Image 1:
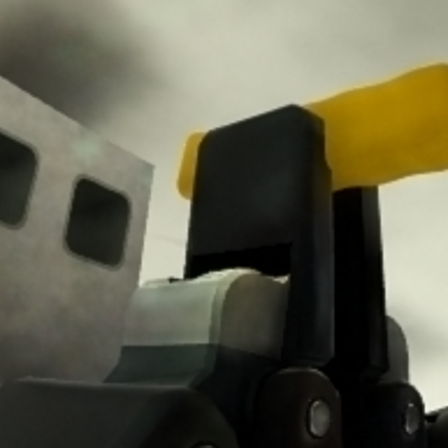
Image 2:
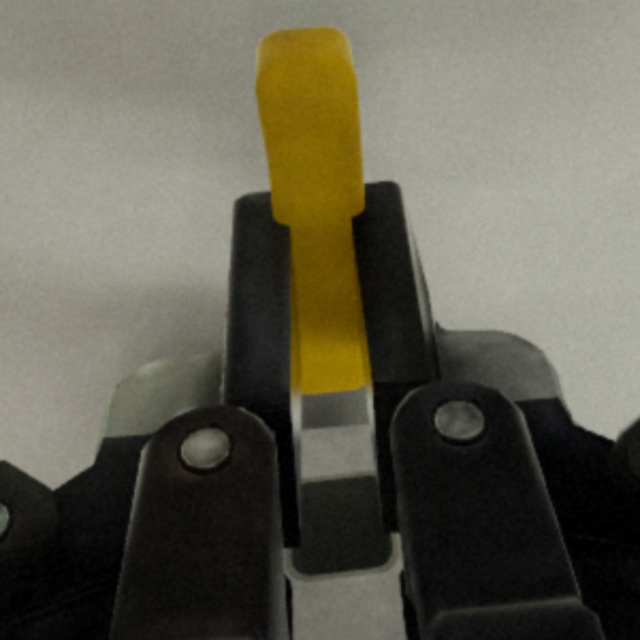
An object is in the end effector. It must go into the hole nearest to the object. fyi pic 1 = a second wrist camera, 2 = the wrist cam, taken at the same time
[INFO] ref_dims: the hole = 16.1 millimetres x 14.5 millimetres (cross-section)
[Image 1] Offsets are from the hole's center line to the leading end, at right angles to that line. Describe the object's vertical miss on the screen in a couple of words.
Too far up
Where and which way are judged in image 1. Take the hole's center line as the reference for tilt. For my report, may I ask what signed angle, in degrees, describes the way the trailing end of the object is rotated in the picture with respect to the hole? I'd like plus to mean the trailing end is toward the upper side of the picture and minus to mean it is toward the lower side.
-2°
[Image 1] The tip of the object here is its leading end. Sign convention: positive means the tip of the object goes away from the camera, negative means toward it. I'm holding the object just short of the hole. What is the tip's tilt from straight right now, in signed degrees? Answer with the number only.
2
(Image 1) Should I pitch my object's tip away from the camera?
No.
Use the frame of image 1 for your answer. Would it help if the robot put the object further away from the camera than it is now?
No
